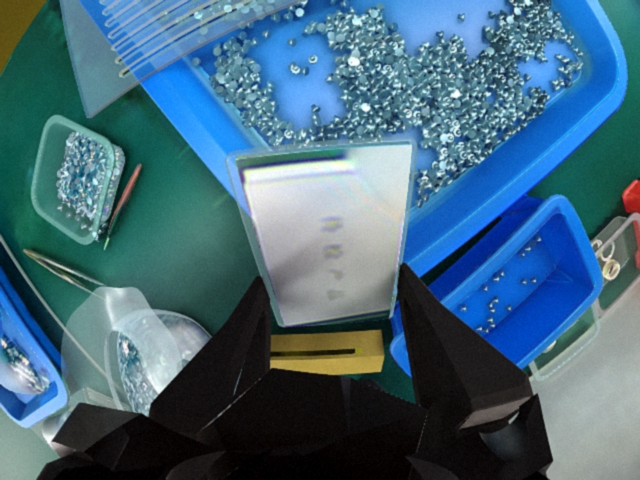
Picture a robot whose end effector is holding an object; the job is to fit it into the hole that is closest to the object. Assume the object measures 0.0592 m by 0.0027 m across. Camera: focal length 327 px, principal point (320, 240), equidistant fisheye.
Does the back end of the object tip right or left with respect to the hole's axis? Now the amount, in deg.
0°
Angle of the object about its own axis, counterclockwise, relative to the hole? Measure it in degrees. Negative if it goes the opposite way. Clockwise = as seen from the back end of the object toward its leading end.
2
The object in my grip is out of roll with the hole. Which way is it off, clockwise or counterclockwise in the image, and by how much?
Counterclockwise, by 2°.
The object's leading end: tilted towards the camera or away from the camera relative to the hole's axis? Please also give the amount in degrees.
1° towards
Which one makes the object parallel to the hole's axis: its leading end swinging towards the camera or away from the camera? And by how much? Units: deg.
1° away
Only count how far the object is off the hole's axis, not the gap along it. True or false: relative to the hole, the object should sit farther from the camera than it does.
True
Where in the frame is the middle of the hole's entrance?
(308, 353)
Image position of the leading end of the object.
(335, 322)
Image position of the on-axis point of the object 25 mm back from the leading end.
(333, 295)
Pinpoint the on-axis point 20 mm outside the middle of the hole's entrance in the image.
(304, 340)
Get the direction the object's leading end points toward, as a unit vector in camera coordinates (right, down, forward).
[0.08, 0.70, 0.71]
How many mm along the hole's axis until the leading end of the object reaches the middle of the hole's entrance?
45.6 mm
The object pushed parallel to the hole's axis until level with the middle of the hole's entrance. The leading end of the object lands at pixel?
(338, 356)
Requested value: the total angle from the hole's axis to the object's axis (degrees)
2
